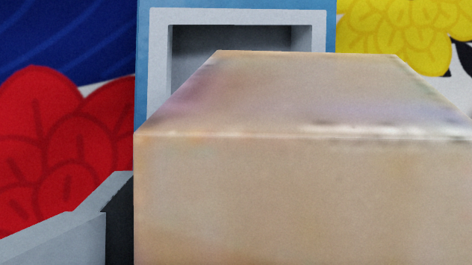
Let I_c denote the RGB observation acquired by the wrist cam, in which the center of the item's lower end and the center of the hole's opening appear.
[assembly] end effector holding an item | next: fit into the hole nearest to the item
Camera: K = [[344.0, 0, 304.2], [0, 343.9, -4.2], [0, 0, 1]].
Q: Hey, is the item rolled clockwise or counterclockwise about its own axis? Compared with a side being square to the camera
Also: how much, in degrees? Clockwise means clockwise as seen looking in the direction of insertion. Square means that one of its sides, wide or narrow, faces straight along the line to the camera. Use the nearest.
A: clockwise, 4°
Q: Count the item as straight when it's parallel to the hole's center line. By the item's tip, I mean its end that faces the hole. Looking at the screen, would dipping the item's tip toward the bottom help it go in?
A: Yes
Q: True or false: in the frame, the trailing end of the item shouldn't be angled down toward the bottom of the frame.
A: True
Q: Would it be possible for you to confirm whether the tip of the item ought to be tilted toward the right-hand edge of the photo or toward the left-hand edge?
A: It ought to be tilted toward the left-hand edge.
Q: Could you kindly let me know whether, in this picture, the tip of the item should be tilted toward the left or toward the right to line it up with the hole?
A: The tip should be tilted toward the left.
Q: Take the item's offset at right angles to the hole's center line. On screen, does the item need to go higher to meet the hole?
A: Yes
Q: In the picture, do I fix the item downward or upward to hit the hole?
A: Fix it upward in the picture.
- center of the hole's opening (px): (242, 96)
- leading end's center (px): (304, 138)
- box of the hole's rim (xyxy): [163, 24, 312, 177]
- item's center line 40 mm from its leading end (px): (307, 228)
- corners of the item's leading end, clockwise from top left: (216, 49), (396, 53), (387, 223), (214, 221)
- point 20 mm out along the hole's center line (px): (250, 112)
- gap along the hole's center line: 35.1 mm
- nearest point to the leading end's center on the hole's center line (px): (257, 127)
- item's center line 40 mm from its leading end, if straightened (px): (358, 210)
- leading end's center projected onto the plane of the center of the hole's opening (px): (279, 105)
